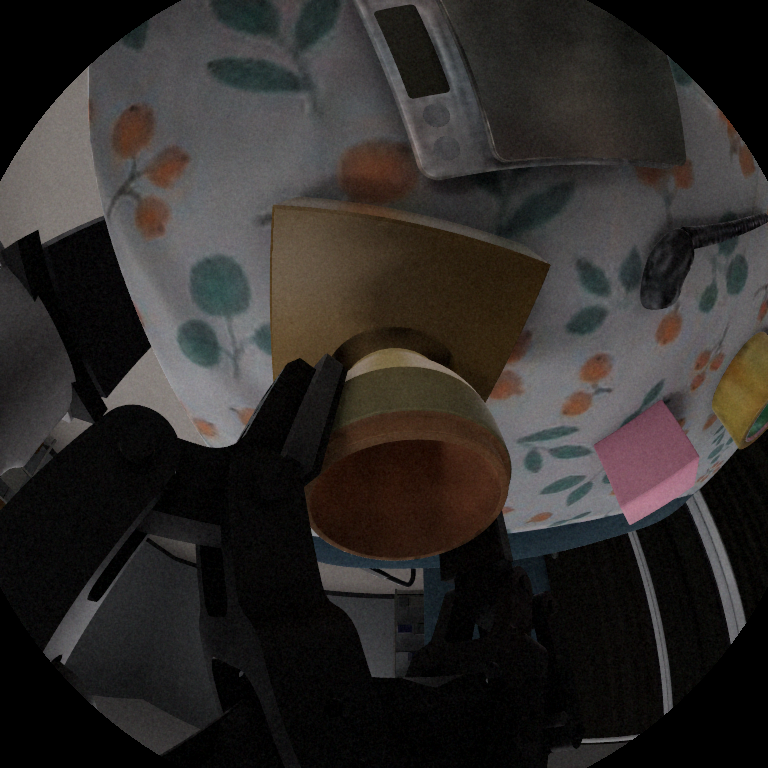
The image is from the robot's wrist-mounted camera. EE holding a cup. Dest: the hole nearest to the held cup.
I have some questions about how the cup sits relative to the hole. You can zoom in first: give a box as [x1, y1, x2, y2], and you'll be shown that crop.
[250, 280, 600, 630]
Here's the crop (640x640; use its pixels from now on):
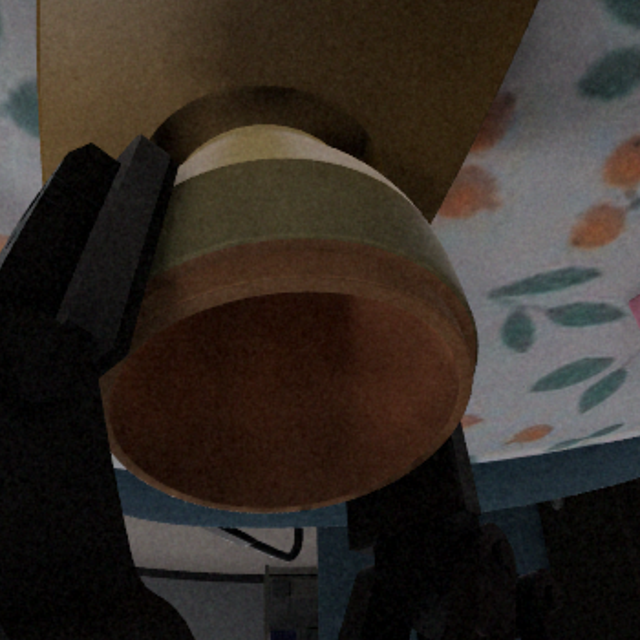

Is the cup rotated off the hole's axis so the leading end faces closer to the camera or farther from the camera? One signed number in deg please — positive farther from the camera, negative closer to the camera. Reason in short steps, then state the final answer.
If it were straight, the cup would be seen about 42° from end-on
It's seen about 31° from end-on
Its back end leans 42 - 31 = 11° closer to the camera, so its leading end points farther from the camera
=> 11

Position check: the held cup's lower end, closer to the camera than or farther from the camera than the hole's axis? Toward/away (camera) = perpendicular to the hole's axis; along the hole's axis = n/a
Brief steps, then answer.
Leading end at (262, 211), hole at (260, 194)
Gap along the axis ≈ 7.0 mm
Pushed straight in, it lands at (262, 190)
Its miss has a component of 4.5 px closer to the camera
Scale that way ≈ 3.41 px/mm
Offset = 4.5 / 3.41 = 1.3 mm
=> closer

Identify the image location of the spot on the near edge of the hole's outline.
(261, 85)

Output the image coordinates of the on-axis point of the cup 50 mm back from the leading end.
(283, 394)

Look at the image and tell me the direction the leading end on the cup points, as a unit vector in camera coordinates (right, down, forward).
[-0.03, -0.48, 0.88]

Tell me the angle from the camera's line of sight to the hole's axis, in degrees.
41°

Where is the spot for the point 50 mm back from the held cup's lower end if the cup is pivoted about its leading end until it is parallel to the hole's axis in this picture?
(259, 429)

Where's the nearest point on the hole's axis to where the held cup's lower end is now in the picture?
(260, 215)
